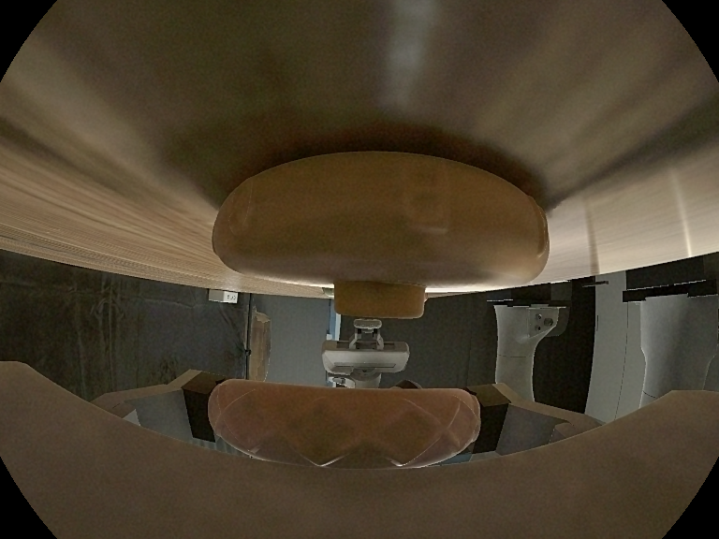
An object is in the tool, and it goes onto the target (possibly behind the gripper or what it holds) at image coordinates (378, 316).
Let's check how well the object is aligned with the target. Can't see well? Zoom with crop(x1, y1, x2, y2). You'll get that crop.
crop(100, 129, 510, 539)
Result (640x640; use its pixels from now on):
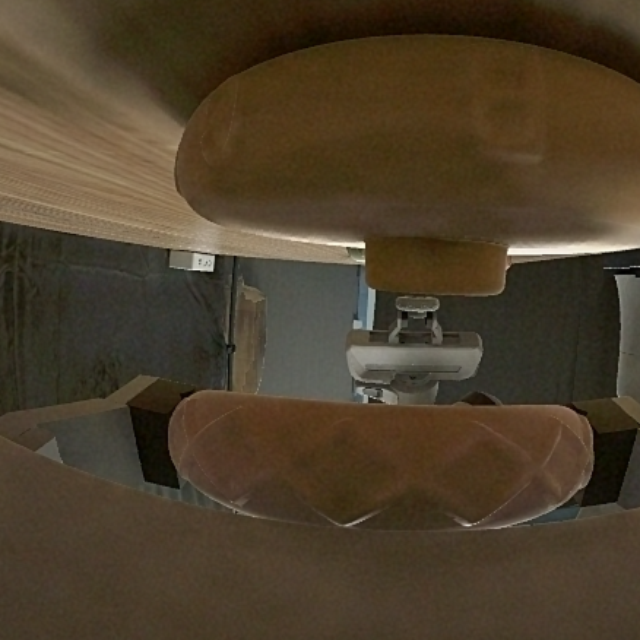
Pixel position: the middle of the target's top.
(434, 292)
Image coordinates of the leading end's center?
(383, 408)
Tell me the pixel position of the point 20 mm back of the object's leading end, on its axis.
(379, 509)
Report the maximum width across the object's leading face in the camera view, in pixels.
381 px
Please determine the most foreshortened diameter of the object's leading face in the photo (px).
18 px
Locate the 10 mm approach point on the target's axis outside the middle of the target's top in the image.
(431, 345)
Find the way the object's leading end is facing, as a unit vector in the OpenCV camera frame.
[0.03, -0.90, 0.44]
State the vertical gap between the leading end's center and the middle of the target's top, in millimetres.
23 mm
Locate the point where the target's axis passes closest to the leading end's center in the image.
(427, 410)
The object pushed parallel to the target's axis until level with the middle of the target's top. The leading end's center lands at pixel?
(388, 289)
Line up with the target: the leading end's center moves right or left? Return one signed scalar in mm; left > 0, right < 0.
-8
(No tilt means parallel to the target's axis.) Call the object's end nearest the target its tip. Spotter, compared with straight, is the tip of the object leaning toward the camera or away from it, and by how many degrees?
Away from the camera, 19°
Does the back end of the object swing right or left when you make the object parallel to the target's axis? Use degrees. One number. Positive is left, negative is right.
+1
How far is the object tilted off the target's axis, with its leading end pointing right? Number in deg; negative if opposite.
-1
